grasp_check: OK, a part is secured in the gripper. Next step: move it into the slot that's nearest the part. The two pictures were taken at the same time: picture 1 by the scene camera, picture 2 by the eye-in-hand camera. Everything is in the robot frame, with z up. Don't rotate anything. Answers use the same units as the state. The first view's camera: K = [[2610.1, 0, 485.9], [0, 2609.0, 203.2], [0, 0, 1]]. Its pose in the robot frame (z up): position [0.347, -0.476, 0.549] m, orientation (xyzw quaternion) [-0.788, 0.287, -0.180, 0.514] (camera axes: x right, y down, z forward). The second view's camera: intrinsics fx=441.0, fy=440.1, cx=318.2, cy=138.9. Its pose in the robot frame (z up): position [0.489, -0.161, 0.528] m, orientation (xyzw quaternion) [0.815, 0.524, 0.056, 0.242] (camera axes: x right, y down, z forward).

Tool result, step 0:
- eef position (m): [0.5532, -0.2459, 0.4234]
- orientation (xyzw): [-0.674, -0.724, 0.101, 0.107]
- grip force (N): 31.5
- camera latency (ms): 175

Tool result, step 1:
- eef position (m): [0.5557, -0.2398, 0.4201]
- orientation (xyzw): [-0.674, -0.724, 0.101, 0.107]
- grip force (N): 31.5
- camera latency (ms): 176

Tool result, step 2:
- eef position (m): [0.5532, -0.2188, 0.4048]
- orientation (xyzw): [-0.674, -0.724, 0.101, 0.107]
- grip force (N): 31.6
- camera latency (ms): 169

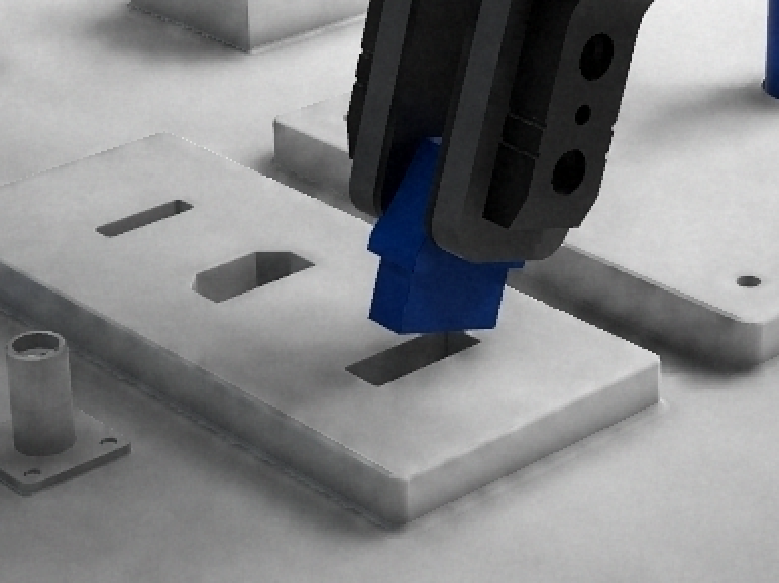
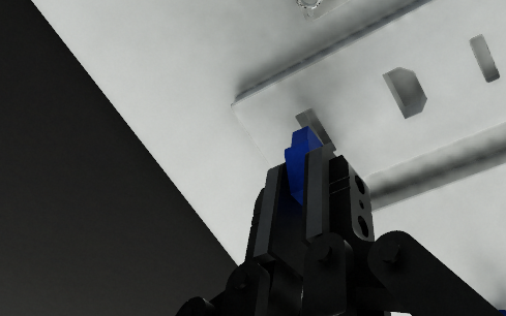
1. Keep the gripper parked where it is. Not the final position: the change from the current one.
[0.0000, 0.0000, 0.0000]
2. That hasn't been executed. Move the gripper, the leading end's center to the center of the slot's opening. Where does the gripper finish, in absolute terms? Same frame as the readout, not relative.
[0.5508, -0.2173, 0.4002]
